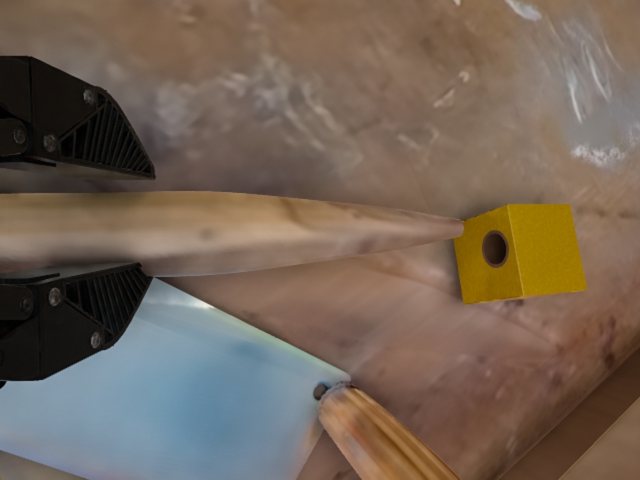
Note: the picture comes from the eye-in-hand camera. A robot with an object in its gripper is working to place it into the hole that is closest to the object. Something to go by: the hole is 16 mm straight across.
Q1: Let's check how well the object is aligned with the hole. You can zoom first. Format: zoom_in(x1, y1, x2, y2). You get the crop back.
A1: zoom_in(410, 160, 620, 370)
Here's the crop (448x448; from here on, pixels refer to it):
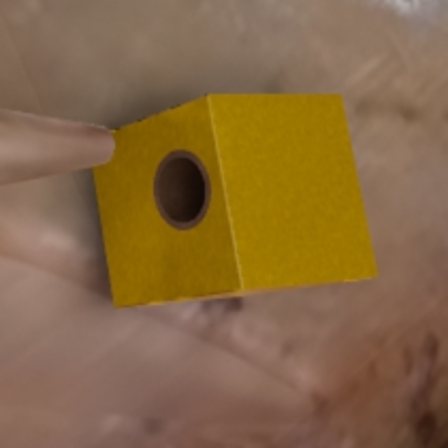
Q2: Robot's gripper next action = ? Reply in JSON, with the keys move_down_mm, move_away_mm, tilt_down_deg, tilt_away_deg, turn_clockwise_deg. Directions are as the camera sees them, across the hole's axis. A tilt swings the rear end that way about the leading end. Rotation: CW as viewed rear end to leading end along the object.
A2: {"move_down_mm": 11.0, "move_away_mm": 7.6, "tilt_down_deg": 0, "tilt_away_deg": -1, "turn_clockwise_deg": 0}
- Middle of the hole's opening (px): (181, 189)
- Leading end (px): (109, 145)
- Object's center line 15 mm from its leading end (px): (53, 146)
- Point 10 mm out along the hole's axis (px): (148, 191)
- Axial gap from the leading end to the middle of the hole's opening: 27 mm
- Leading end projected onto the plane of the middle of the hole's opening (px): (202, 143)
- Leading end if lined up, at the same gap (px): (89, 194)
